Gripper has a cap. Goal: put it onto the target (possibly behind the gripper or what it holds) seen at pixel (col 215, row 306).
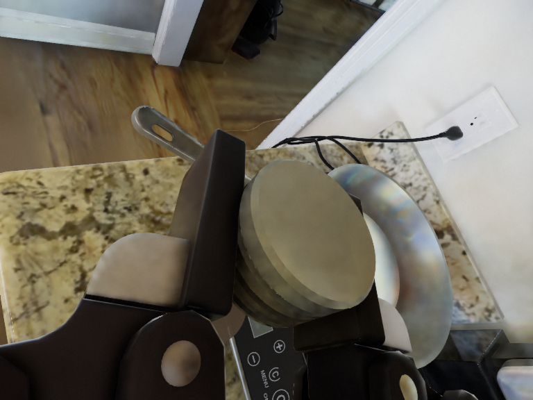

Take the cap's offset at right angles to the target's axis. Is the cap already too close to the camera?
Yes

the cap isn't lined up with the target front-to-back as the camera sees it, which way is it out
forward, toward the camera

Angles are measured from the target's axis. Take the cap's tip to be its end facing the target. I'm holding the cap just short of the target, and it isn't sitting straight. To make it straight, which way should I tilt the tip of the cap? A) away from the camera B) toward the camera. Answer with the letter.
A

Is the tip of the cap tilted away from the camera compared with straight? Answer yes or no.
no

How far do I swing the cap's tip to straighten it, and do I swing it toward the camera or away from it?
7°, away from the camera

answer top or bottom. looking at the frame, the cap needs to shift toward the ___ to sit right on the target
bottom

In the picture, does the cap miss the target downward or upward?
It misses upward in the picture.

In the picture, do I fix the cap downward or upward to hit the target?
Fix it downward in the picture.

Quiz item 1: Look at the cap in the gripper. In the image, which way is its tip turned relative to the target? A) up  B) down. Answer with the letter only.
B
